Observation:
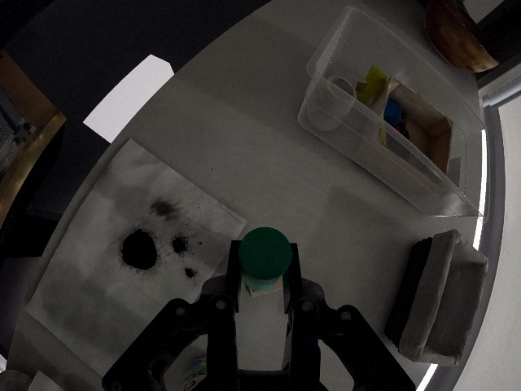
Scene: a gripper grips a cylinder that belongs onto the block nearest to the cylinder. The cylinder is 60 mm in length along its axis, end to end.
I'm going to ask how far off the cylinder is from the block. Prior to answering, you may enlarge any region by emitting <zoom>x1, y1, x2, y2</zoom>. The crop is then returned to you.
<zoom>170, 220, 300, 350</zoom>
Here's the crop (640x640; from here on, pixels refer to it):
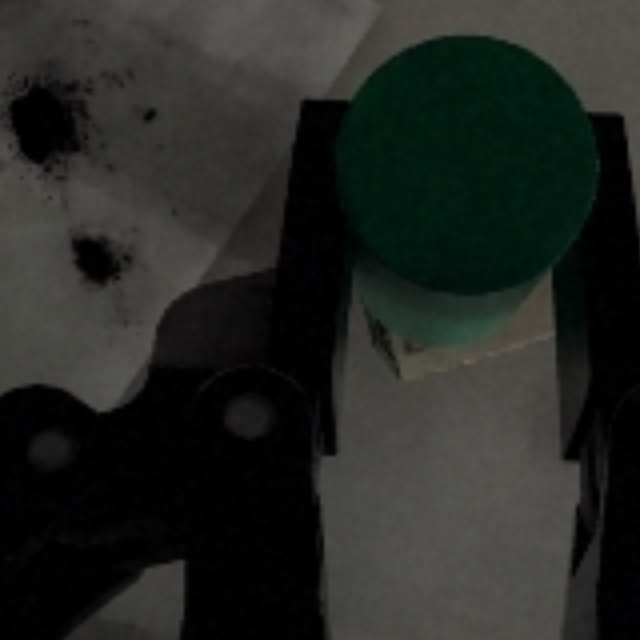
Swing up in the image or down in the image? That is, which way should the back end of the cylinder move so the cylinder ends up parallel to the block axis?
Down
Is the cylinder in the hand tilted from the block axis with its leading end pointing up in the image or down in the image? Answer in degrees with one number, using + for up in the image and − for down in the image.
-16
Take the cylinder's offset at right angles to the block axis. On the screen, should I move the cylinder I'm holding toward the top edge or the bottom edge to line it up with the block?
bottom
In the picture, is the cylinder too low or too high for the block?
It's too high in the picture.
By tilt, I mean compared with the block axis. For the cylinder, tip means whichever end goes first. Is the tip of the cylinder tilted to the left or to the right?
The tip is tilted to the right.
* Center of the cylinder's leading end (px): (442, 256)
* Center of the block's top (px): (467, 272)
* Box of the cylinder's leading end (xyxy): [351, 167, 532, 347]
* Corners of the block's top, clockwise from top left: (353, 209), (531, 158), (576, 329), (401, 384)
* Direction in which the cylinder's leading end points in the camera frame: [-0.05, 0.46, 0.89]
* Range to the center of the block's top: 19.0 cm
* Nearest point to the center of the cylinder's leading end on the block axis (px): (475, 276)
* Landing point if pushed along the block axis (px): (435, 252)
